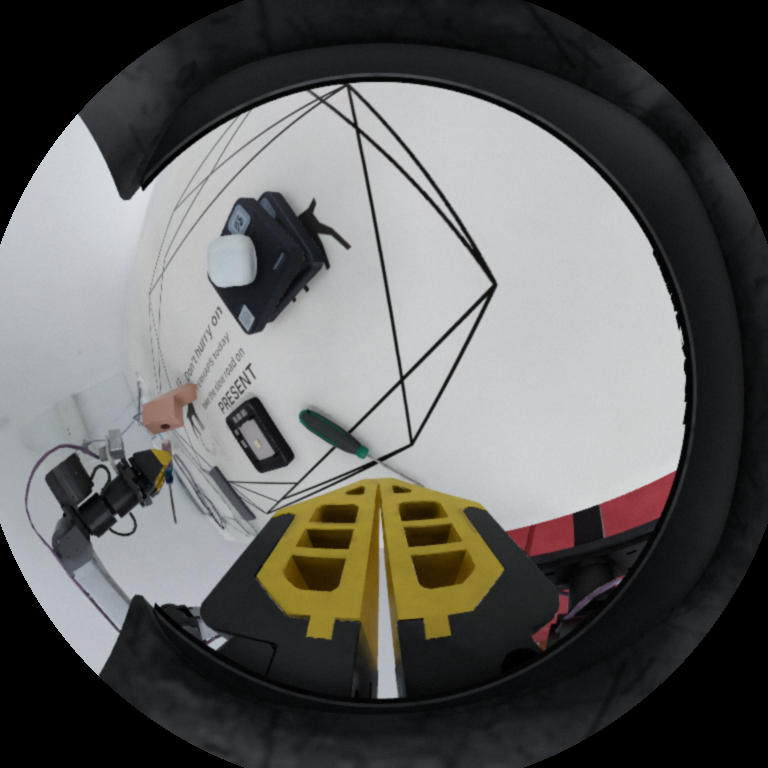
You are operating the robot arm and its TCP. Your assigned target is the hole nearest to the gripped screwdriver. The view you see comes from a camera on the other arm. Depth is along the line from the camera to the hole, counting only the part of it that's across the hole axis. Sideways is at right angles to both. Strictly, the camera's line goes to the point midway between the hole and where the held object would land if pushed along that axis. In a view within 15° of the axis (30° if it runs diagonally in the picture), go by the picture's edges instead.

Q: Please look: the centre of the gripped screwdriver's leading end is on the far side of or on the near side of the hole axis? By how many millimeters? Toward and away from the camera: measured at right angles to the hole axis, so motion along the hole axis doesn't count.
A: Unclear from this view: somewhere between 8.0 mm to the near side and 9.0 mm to the far side. I'd look again from closer, or from another side.
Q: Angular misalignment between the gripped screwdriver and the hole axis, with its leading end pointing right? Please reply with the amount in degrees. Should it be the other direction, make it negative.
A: 3
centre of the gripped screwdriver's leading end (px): (166,440)
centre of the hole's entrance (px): (165,426)
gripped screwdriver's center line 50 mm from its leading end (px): (167,466)
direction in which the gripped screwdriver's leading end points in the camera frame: [-0.39, -0.80, 0.46]
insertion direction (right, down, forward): [-0.41, -0.82, 0.41]
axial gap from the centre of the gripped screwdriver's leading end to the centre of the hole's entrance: 30.5 mm
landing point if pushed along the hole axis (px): (165,425)
